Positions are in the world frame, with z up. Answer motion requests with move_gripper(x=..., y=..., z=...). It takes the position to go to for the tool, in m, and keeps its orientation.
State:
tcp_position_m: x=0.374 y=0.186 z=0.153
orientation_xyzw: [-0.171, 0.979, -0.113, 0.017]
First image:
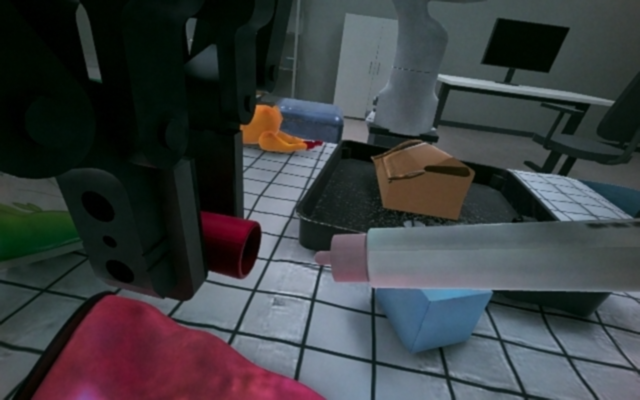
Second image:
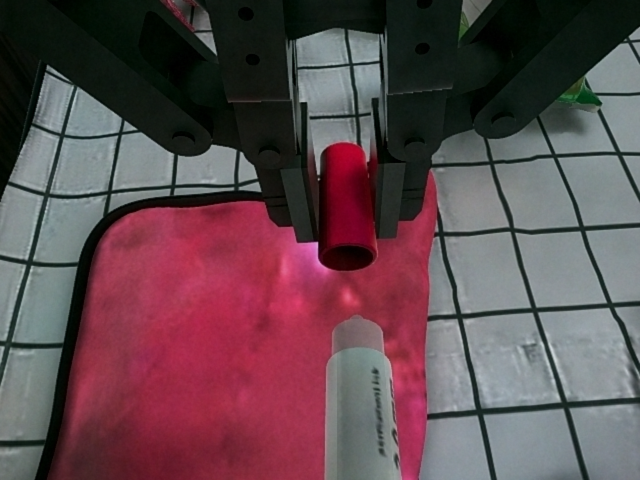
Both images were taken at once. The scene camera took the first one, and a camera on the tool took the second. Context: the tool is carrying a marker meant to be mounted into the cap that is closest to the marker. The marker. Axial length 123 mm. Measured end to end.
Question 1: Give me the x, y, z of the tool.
x=0.374 y=0.186 z=0.153
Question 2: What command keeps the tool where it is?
move_gripper(x=0.374, y=0.186, z=0.153)
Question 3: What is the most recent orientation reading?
[-0.171, 0.979, -0.113, 0.017]
